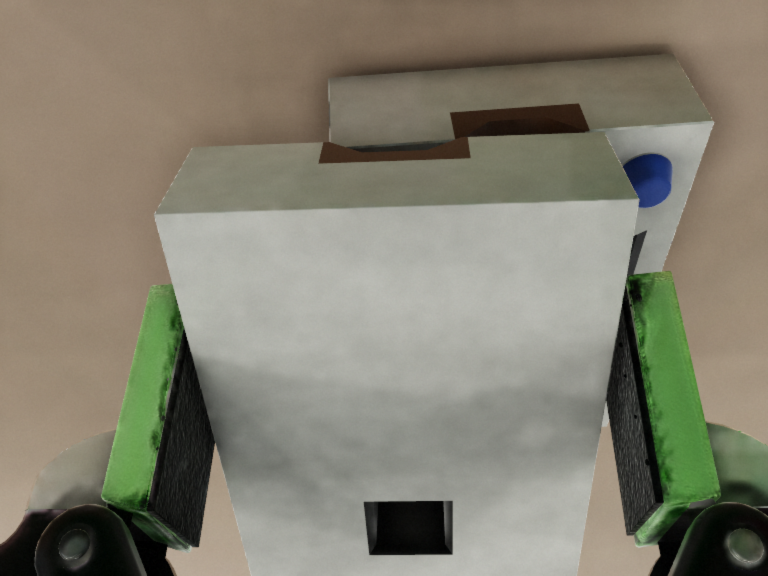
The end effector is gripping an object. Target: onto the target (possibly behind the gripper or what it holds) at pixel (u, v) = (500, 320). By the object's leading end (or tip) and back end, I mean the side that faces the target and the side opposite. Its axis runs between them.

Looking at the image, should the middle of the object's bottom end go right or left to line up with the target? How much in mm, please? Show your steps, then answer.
Leading end at [406, 372], target at [500, 320]
Gap along the axis ≈ 16.8 mm
Pushed straight on, it lands at [400, 308]
Its miss has a component of 97.2 px left
Scale that way ≈ 4.62 px/mm
Offset = 97.2 / 4.62 = 21.0 mm
Answer: Right, 21.0 mm

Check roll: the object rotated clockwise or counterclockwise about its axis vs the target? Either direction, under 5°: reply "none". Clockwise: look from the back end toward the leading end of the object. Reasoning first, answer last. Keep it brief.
Across its leading end, its midline runs from [242, 375] to [574, 369]
Matched to the target, that would run from [242, 374] to [574, 370]
So it's rolled about 0°
Answer: none

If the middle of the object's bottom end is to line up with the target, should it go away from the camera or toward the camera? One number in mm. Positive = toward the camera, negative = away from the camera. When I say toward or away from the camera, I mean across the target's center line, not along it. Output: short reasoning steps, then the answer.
Leading end at [406, 372], target at [500, 320]
Gap along the axis ≈ 16.8 mm
Pushed straight on, it lands at [400, 308]
Its miss has a component of 26.9 px toward the camera
Scale that way ≈ 2.89 px/mm
Offset = 26.9 / 2.89 = 9.3 mm
Answer: -9.3

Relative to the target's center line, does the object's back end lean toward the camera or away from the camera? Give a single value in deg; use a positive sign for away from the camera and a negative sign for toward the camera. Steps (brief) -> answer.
If it were straight, the object would be seen about 55° from end-on
It's seen about 42° from end-on
Its back end leans 55 - 42 = 13° toward the camera, so its leading end points away from the camera
Answer: -13

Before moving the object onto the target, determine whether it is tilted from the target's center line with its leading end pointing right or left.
Right

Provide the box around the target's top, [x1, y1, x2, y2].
[326, 119, 718, 445]

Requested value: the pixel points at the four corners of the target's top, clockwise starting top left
[326, 147], [718, 119], [608, 427], [363, 445]

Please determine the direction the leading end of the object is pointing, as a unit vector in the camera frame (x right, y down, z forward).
[0.03, -0.58, 0.81]

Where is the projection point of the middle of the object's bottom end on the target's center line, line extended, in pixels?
[513, 383]
